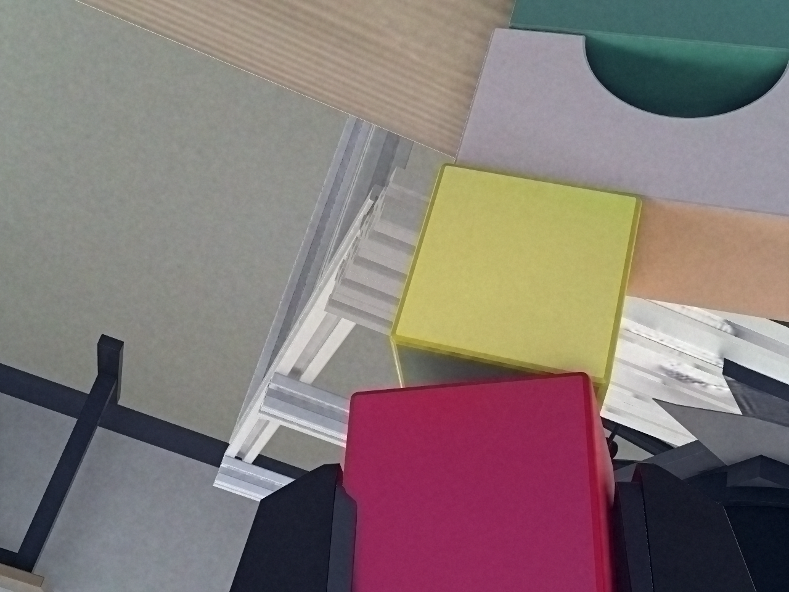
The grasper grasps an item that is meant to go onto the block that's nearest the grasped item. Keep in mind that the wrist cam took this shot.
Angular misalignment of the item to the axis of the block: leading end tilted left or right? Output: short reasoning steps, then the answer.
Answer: Leading end at (488, 428)
20 mm back along its center line: (488, 575)
If it were straight, that would be at (454, 574)
The difference has a component of 33.7 px right
At about 8.08 px/mm, that's 33.7 / 8.08 = 4.2 mm
Its back end leans asin(4.2 / 20) = 12° that way, so its leading end points left
Answer: Left
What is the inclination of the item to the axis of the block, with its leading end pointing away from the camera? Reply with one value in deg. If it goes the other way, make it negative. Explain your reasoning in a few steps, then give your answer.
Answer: If it were straight, the item would be seen about 71° from end-on
It's seen about 65° from end-on
Its back end leans 71 - 65 = 6° toward the camera, so its leading end points away from the camera
Answer: +6
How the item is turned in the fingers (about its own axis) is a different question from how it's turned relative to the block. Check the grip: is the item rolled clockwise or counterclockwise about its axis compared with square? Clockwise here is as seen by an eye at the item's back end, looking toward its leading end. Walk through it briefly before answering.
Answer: Across its leading end, its midline runs from (381, 436) to (602, 419)
Square in the fingers, that would run from (377, 426) to (602, 429)
So it's rolled about 12° counterclockwise
Answer: Counterclockwise
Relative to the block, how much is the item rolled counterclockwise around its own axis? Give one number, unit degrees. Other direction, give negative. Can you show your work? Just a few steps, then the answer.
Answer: Across its leading end, its midline runs from (381, 436) to (602, 419)
Matched to the block, that would run from (377, 425) to (602, 430)
So it's rolled about 13° counterclockwise
Answer: +13
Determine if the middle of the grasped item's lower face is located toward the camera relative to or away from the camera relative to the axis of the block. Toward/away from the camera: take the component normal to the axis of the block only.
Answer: Toward
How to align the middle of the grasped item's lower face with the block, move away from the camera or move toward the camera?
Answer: Away
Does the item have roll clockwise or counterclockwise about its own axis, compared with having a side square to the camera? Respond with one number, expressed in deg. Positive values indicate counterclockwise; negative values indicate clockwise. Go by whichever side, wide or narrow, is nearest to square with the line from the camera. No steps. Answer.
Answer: +12
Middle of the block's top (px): (494, 403)
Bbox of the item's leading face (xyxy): [348, 367, 613, 475]
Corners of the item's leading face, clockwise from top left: (348, 389), (589, 367), (613, 462), (409, 475)
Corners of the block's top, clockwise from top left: (385, 338), (610, 385), (587, 459), (404, 417)
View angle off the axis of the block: 69°
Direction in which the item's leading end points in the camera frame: [0.06, -0.83, 0.55]
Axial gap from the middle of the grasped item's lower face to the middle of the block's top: 5.5 mm
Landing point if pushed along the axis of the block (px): (497, 391)
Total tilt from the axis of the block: 14°
